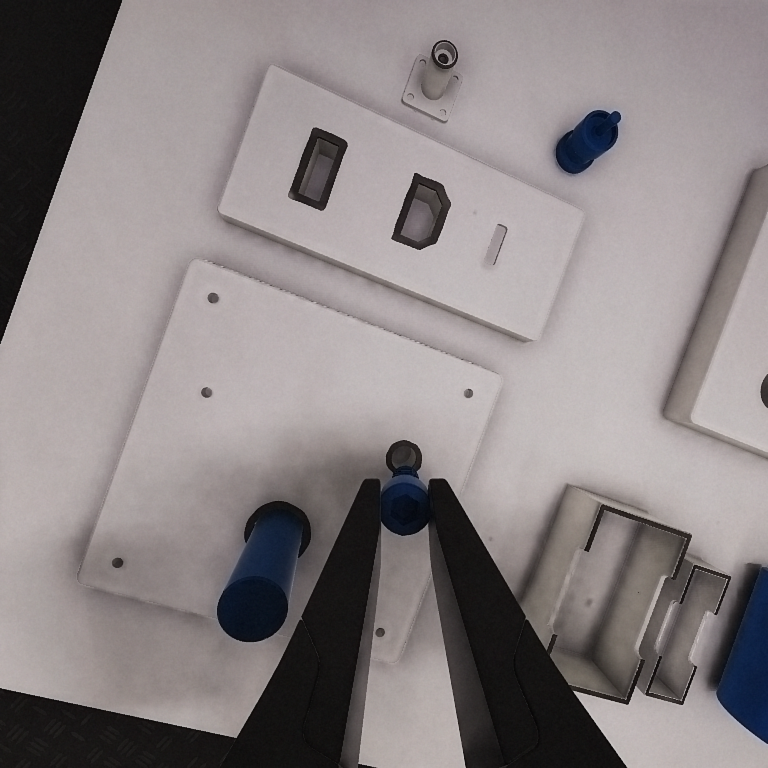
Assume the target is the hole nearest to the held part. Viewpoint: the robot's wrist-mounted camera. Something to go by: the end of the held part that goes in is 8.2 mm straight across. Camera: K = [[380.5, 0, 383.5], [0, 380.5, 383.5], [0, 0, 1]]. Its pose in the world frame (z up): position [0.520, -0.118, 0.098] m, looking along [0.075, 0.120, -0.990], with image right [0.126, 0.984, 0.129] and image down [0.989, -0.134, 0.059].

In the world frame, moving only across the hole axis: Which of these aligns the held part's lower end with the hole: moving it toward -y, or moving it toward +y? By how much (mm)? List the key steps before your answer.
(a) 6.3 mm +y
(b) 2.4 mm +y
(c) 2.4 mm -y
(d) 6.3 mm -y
Move to the right ≈ 2.0 mm, along [0.13, 0.99, 0.00]
Move toward the bottom of the picture ≈ -2.9 mm, along [0.99, -0.13, 0.00]
y: 2.0 × 0.99 + -2.9 × -0.13 = 2.4 mm
Final answer: b
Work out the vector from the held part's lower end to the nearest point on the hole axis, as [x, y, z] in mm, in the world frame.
[-2.6, 2.3, 0.0]
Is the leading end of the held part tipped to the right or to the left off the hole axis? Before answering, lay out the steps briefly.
Leading end at (405, 478)
20 mm back along its center line: (404, 498)
If it were straight, that would be at (419, 501)
The difference has a component of 14.4 px to the left
At about 3.77 px/mm, that's 14.4 / 3.77 = 3.8 mm
Its back end leans asin(3.8 / 20) = 11° that way, so its leading end points to the right
Final answer: right
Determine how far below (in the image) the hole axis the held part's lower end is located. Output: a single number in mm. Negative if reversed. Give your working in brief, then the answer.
Leading end at (405, 478), hole at (404, 458)
Gap along the axis ≈ 12.9 mm
Pushed straight in, it lands at (398, 466)
Its miss has a component of 8.1 px toward the bottom of the picture
Scale that way ≈ 2.84 px/mm
Offset = 8.1 / 2.84 = 2.9 mm
Final answer: +2.9
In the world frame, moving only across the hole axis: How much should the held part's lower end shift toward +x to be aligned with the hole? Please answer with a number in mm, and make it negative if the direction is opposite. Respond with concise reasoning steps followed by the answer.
Move to the right ≈ 2.0 mm, along [0.13, 0.99, 0.00]
Move toward the bottom of the picture ≈ -2.9 mm, along [0.99, -0.13, 0.00]
x: 2.0 × 0.13 + -2.9 × 0.99 = -2.6 mm
Final answer: -2.6
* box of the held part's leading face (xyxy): [392, 465, 418, 491]
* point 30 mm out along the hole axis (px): (424, 486)
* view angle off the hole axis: 18 deg
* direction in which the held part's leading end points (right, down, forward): [0.06, -0.02, 1.00]
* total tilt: 11 deg
